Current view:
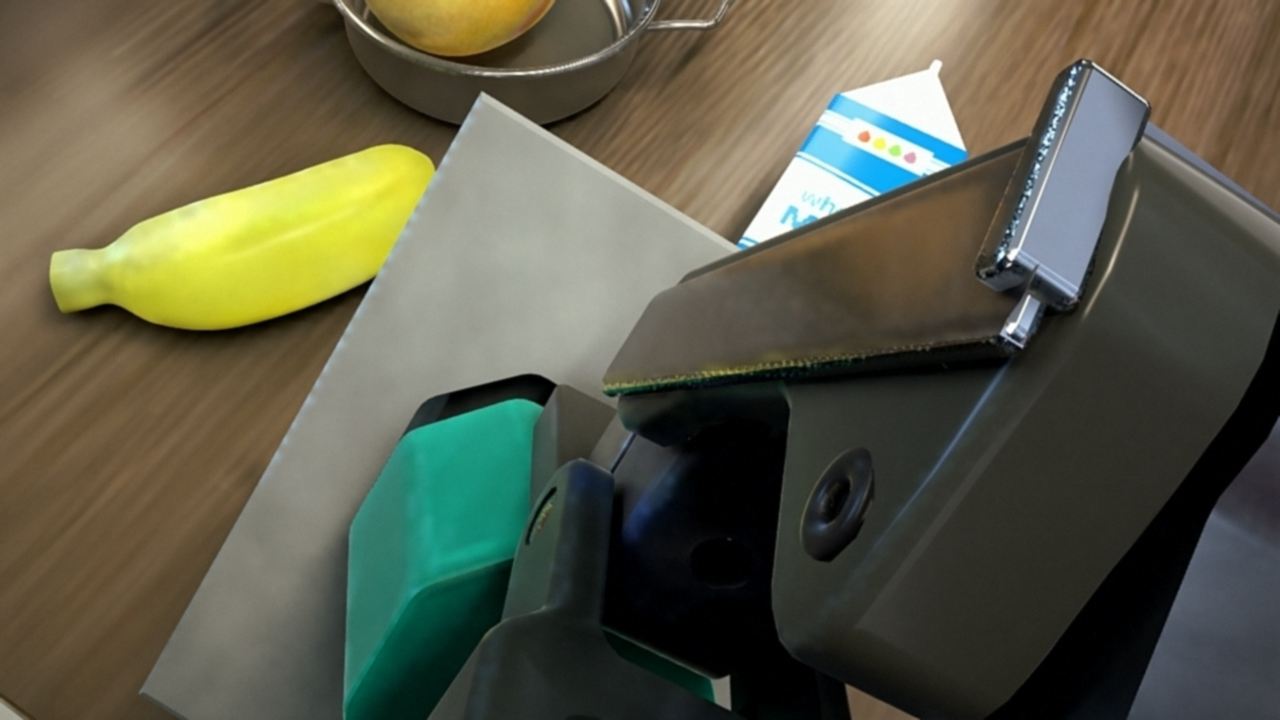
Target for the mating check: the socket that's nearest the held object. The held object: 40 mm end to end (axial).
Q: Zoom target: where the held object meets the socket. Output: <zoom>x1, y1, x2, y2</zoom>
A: <zoom>370, 150, 940, 720</zoom>
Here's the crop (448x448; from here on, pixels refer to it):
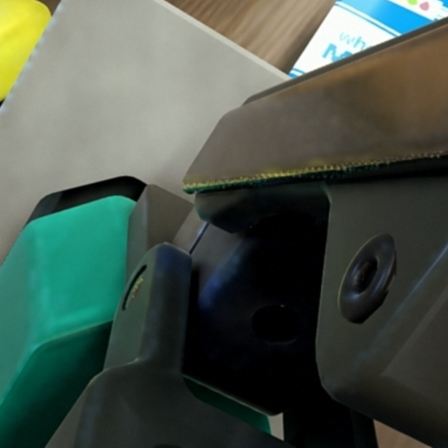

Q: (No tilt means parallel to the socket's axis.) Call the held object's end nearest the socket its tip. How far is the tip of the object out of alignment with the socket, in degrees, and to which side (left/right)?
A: 16.0 degrees, left

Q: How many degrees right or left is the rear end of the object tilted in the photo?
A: 16.0° right.

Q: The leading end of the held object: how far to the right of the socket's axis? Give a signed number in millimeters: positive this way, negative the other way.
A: -0.6

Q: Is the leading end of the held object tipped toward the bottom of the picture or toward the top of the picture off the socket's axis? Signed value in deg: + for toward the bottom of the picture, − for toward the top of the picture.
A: -14.1

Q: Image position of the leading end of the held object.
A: [101, 303]

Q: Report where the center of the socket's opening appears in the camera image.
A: [112, 293]

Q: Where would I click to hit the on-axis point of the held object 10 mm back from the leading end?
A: [108, 332]

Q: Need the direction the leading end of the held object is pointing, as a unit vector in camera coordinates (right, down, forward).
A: [-0.22, -0.34, 0.92]

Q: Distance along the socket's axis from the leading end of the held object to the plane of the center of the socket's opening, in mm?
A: 7.4 mm

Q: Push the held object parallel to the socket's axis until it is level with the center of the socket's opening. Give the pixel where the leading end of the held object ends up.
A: [109, 292]
